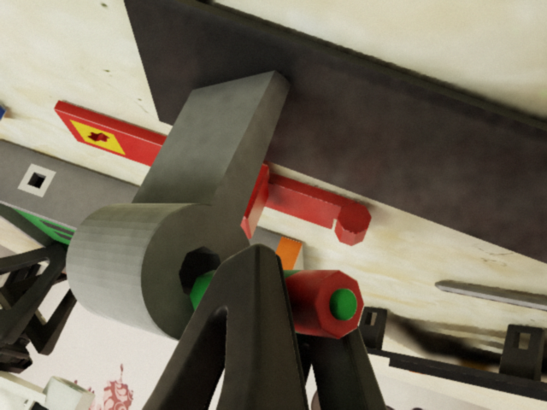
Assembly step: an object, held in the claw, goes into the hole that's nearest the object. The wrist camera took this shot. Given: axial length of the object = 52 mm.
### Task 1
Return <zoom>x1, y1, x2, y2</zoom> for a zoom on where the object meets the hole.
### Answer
<zoom>130, 180, 360, 410</zoom>
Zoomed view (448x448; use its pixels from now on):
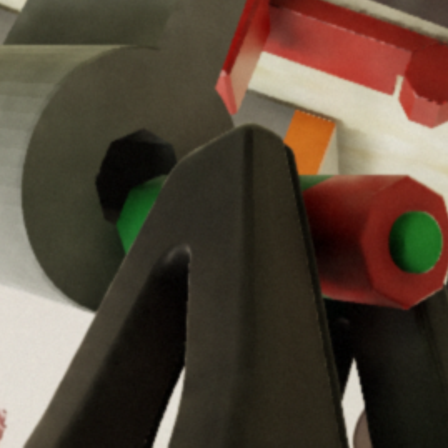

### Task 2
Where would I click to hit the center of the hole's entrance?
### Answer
(139, 181)

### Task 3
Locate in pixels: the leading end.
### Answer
(158, 224)

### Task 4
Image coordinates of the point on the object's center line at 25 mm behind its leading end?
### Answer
(265, 231)

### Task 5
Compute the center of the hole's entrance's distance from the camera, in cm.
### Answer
15.7 cm

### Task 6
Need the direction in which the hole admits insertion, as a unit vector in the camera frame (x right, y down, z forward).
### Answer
[-0.67, -0.01, 0.74]

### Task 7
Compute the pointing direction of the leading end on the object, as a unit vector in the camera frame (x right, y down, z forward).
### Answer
[-0.57, 0.09, 0.81]

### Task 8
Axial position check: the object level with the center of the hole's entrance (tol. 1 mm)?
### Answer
Yes

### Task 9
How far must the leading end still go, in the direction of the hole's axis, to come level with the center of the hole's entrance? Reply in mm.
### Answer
1 mm

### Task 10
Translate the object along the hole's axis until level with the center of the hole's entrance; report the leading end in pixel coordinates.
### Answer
(154, 223)

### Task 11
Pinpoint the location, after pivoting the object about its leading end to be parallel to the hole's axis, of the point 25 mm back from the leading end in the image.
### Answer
(286, 249)

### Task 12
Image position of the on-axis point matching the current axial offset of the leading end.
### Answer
(143, 182)

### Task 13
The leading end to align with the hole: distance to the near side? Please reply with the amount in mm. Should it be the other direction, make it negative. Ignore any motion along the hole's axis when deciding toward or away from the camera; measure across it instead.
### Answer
4

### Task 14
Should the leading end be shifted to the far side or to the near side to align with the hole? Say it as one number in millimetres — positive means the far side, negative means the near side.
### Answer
-4

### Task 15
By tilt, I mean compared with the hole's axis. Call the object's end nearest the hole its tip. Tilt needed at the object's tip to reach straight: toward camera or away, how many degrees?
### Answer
Toward, 8°
